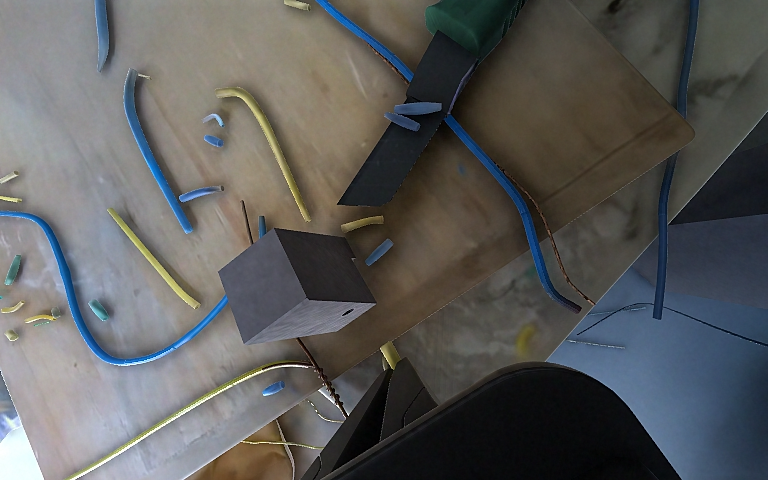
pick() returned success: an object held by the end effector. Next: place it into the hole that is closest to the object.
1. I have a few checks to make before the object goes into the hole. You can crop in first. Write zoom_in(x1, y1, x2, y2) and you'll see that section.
zoom_in(310, 260, 440, 390)
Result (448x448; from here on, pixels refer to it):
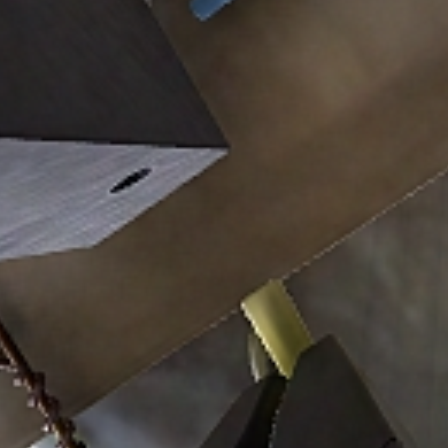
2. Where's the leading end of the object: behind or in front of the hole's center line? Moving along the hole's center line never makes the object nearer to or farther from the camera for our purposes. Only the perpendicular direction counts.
in front
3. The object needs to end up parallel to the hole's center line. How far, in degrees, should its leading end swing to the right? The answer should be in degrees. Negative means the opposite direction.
0
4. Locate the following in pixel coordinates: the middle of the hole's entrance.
[132, 179]
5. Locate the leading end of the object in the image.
[259, 289]
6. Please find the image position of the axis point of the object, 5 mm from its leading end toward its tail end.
[285, 336]
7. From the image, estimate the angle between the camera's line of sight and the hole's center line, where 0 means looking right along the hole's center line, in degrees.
77
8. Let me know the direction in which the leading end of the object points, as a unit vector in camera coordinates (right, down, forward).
[-0.51, -0.77, 0.38]
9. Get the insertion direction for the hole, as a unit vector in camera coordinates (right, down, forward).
[-0.51, -0.78, 0.37]
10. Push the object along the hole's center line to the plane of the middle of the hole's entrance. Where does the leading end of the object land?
[178, 144]
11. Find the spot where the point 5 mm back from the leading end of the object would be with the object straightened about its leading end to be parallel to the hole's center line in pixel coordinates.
[285, 336]
